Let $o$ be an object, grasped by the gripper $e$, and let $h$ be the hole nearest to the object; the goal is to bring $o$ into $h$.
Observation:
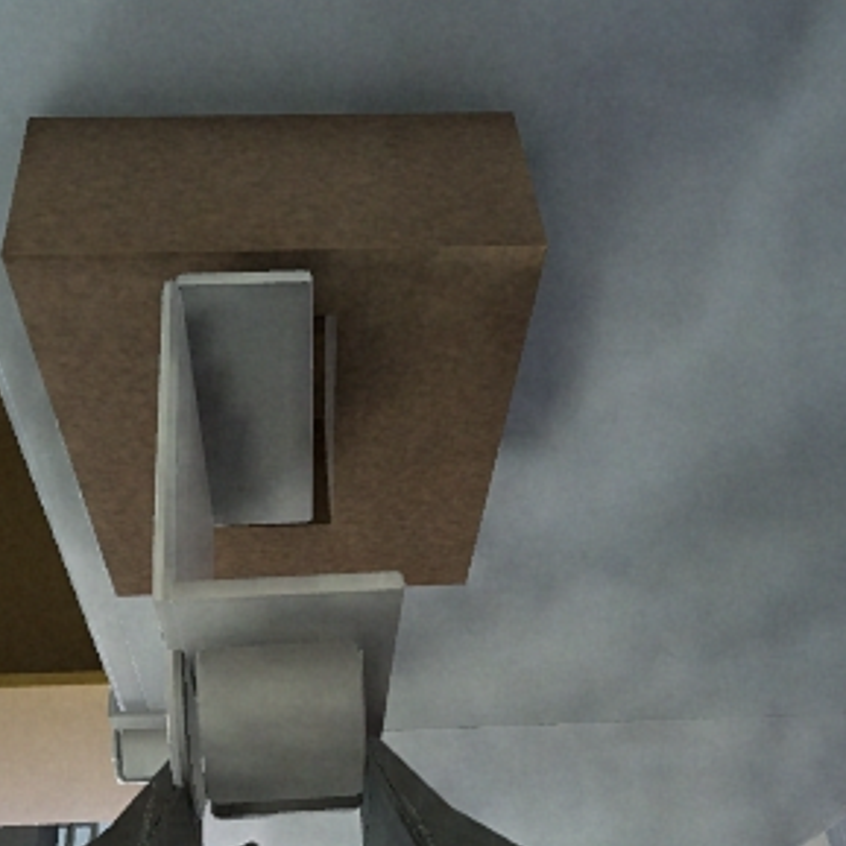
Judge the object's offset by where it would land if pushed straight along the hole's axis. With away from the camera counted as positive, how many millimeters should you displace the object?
20 mm
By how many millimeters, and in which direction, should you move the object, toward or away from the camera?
20 mm away from the camera
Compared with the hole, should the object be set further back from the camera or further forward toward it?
Further back
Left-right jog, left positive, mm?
-5 mm
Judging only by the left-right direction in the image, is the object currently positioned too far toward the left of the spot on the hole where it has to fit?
Yes
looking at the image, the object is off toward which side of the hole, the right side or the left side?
the left side
